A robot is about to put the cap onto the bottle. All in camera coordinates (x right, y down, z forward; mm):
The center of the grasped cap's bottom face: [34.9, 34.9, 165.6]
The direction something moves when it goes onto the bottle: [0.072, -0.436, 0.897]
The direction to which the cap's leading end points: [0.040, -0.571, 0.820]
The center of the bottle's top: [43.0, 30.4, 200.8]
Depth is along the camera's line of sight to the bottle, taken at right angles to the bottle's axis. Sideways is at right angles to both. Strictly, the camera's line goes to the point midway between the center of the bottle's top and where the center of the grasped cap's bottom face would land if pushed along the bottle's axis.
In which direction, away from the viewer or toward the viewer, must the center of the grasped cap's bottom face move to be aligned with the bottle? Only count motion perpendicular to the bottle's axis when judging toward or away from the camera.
Away
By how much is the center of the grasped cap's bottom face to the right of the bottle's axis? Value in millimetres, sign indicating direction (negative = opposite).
-3
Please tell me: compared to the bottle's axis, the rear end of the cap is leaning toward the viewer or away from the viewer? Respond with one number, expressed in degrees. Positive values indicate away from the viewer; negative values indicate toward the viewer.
9
